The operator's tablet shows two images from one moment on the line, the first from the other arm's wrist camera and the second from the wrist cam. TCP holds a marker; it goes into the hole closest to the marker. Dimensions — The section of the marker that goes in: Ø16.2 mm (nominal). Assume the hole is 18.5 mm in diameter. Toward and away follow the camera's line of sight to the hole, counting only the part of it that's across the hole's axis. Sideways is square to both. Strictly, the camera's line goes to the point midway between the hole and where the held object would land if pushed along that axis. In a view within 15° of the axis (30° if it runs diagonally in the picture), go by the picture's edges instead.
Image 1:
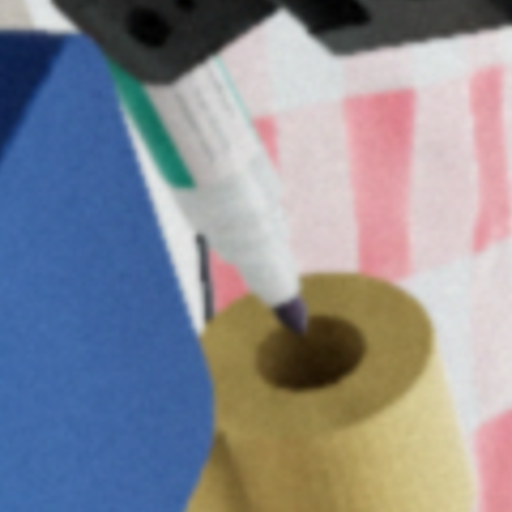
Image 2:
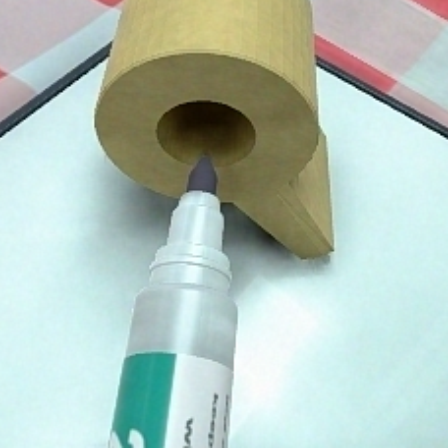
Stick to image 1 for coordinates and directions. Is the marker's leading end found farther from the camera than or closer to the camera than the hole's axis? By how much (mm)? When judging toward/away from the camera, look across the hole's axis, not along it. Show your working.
Image 1: leading end at (302, 332), hole at (310, 353)
Image 2: leading end at (205, 156), hole at (206, 136)
Let g be the gap along the axis, d the offset away from image 1's camera, and s the offset to the right in image 1
s ≈ -0.2 mm
In image 1 it looks 3.5 mm out along the axis: 0.77 g + 0.64 d = 3.5
In image 2 it looks 0.4 mm across the axis (right is positive): -0.94 d - 0.34 s = 0.4
Solving: g = 4.8 mm, d = -0.4 mm
So: closer, 0.4 mm

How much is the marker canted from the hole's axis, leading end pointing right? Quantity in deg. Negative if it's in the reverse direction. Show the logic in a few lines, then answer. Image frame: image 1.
Leading end at (302, 332)
30 mm back along its center line: (225, 186)
If it were straight, that would be at (255, 186)
The difference has a component of 28.7 px left
At about 6.51 px/mm, that's 28.7 / 6.51 = 4.4 mm
Its rear end leans asin(4.4 / 30) = 8° that way, so its leading end points right
So: 8

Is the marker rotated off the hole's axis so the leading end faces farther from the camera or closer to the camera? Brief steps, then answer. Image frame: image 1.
Leading end at (302, 332)
30 mm back along its center line: (225, 186)
If it were straight, that would be at (255, 186)
The difference has a component of 9.5 px farther from the camera
At about 3.96 px/mm, that's 9.5 / 3.96 = 2.4 mm
Its rear end leans asin(2.4 / 30) = 5° that way, so its leading end points closer to the camera
So: closer
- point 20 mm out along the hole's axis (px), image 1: (280, 258)
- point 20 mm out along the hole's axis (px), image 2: (196, 228)
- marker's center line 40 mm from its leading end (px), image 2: (174, 397)
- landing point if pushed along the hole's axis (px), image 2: (207, 136)
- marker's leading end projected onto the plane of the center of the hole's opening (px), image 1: (309, 354)
